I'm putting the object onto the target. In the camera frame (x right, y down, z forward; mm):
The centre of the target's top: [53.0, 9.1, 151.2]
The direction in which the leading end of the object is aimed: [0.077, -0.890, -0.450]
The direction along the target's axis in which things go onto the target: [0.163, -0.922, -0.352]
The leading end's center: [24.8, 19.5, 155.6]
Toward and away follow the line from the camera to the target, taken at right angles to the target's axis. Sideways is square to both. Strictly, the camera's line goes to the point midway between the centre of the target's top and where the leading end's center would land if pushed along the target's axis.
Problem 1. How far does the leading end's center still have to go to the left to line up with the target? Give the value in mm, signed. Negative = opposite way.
-24.6
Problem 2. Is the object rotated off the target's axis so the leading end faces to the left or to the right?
left
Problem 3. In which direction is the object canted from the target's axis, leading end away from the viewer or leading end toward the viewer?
toward
